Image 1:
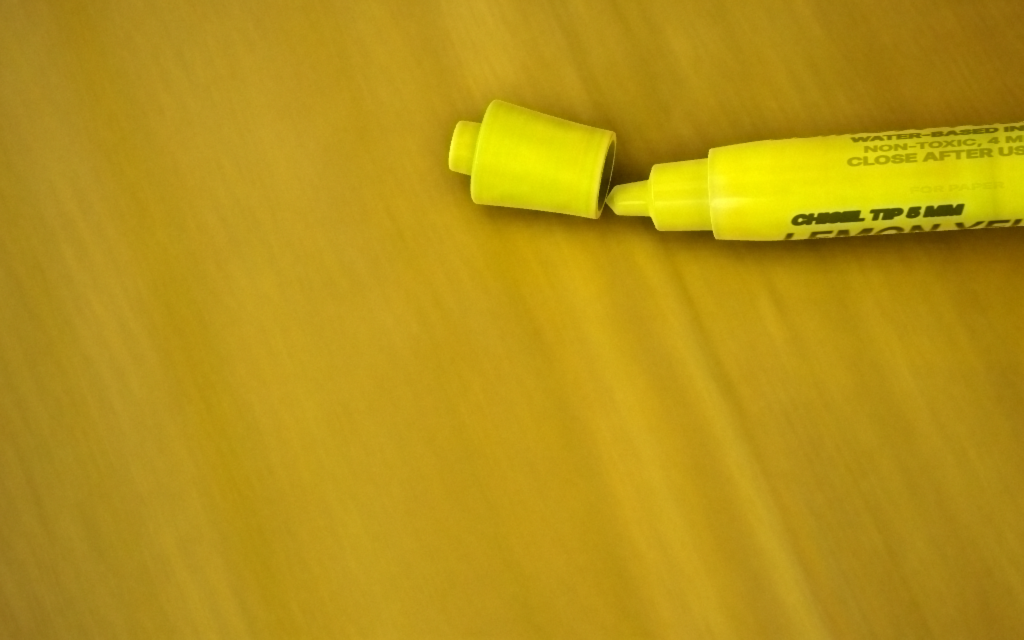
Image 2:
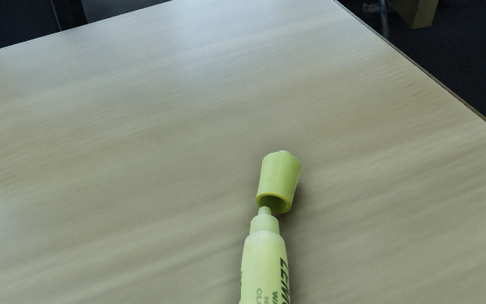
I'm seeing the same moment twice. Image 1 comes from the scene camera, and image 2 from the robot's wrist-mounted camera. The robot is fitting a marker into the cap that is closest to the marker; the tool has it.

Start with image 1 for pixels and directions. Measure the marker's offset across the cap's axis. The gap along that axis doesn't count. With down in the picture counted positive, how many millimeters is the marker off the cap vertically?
4.4 mm
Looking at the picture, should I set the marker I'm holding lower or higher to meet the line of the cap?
higher
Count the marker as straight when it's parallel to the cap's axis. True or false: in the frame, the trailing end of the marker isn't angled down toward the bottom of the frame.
True
